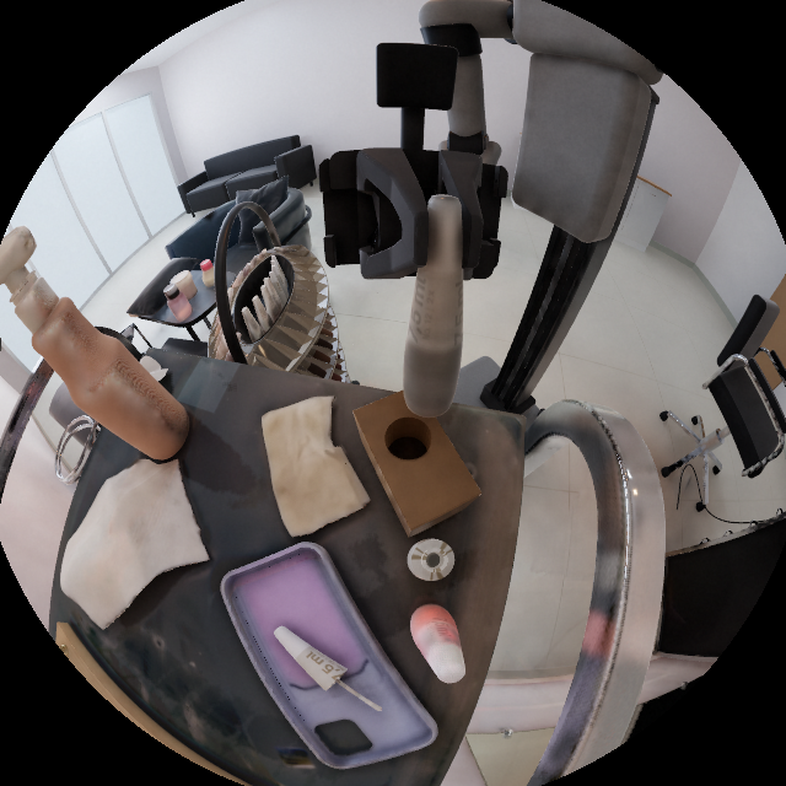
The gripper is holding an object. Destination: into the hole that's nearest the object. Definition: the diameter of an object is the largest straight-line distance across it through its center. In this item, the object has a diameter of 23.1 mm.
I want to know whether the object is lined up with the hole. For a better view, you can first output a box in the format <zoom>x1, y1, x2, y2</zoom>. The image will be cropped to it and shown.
<zoom>210, 220, 520, 530</zoom>
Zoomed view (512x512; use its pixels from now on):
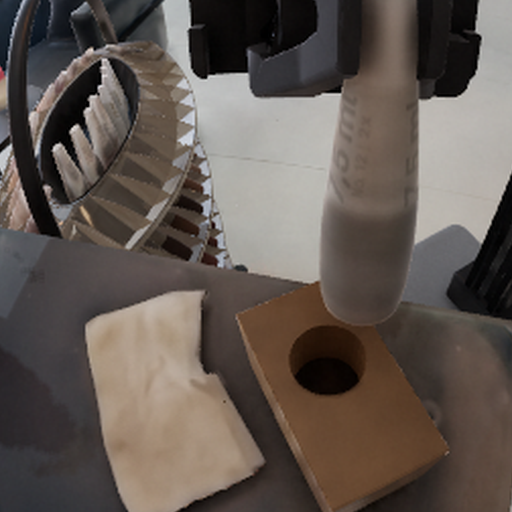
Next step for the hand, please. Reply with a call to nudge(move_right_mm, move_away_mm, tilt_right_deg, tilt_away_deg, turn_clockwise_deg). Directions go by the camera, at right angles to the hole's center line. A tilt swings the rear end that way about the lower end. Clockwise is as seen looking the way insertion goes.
nudge(-7.6, -9.2, 1, -7, 0)
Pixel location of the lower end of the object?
(360, 298)
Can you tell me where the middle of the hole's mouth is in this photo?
(328, 359)
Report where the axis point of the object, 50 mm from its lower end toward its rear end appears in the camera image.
(377, 146)
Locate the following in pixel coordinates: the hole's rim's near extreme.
(323, 395)
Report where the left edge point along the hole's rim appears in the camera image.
(289, 354)
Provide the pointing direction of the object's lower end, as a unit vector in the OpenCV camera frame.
[0.02, 0.64, 0.77]
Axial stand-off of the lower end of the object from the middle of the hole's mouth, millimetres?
23 mm
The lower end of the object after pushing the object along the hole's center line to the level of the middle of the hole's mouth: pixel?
(355, 335)
